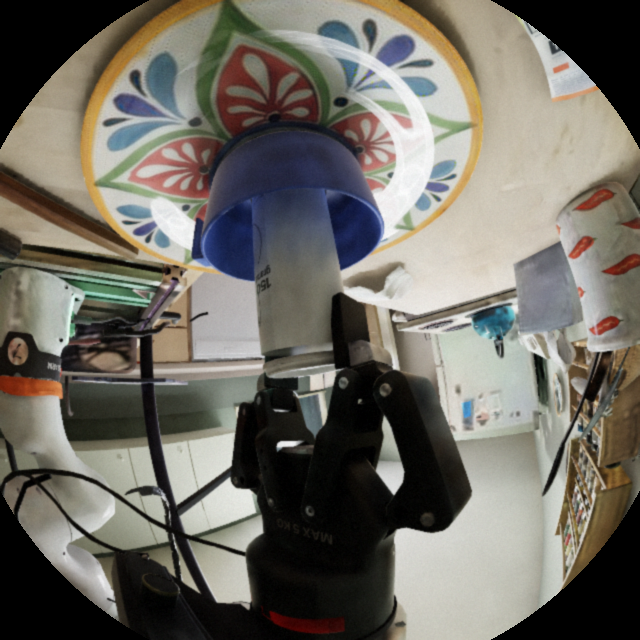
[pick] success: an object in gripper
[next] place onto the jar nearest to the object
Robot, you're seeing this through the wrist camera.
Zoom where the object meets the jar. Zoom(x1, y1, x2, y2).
zoom(240, 280, 400, 440)
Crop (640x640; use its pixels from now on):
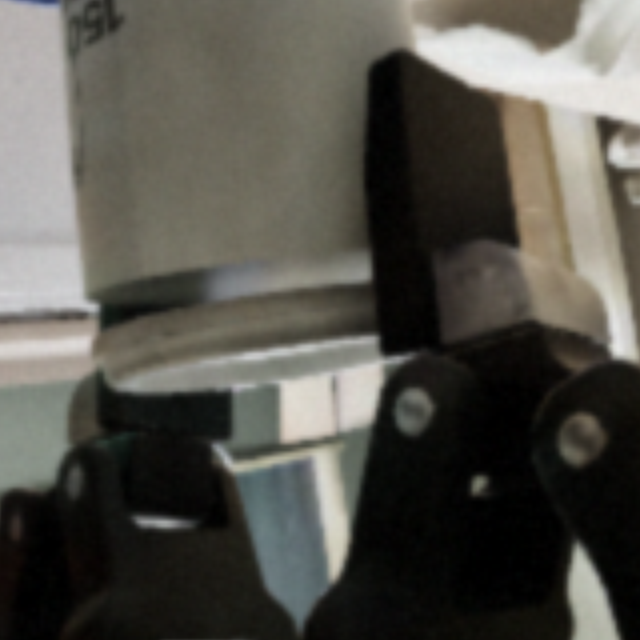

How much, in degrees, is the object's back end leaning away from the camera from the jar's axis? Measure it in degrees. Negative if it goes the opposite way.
-4.8

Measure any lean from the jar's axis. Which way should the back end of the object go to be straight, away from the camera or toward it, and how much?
Away from the camera, 4.8 degrees.

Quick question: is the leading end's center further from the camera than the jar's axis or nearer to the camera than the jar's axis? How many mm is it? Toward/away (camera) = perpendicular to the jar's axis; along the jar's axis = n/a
Unclear from this view: probably between 12.0 mm nearer and 11.0 mm further. I'd look again from closer, or from another side.

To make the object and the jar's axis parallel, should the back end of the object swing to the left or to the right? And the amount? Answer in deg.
Left, 0.7 deg
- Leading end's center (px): (279, 322)
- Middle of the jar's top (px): (269, 281)
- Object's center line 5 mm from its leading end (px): (285, 359)
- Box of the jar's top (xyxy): [86, 248, 453, 307]
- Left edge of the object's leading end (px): (93, 346)
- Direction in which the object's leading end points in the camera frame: [-0.15, -0.95, 0.29]
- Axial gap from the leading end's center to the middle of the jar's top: 5.6 mm
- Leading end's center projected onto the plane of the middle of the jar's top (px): (274, 280)
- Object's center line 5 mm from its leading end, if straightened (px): (284, 359)
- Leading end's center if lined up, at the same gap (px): (275, 323)
